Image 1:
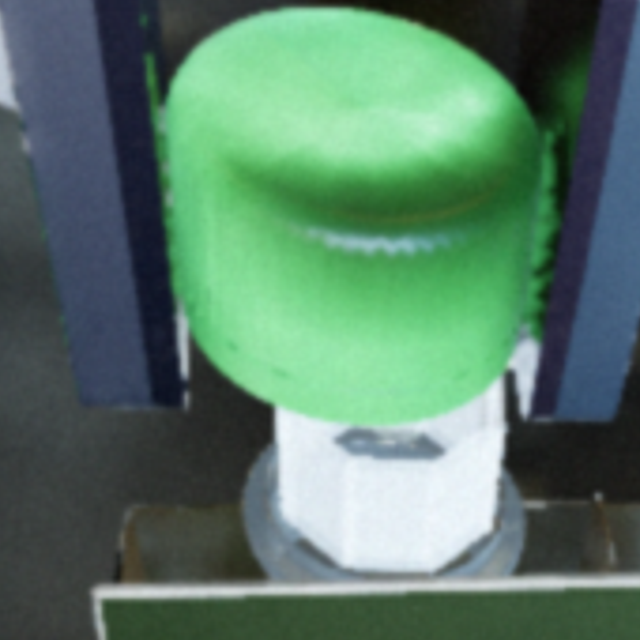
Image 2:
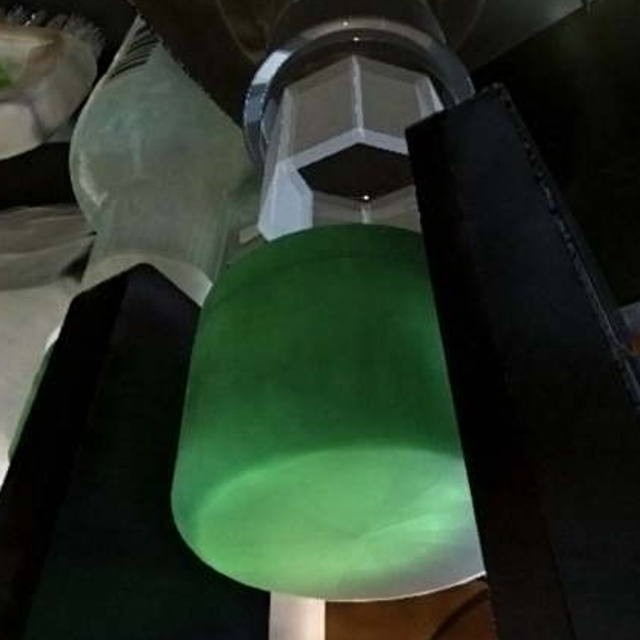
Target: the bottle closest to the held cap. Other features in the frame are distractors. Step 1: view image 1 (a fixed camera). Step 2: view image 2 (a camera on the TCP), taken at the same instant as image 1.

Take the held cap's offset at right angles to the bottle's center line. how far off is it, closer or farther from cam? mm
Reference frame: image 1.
closer, 2.6 mm
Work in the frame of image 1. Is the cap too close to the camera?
Yes.
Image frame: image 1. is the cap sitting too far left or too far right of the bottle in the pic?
too far left
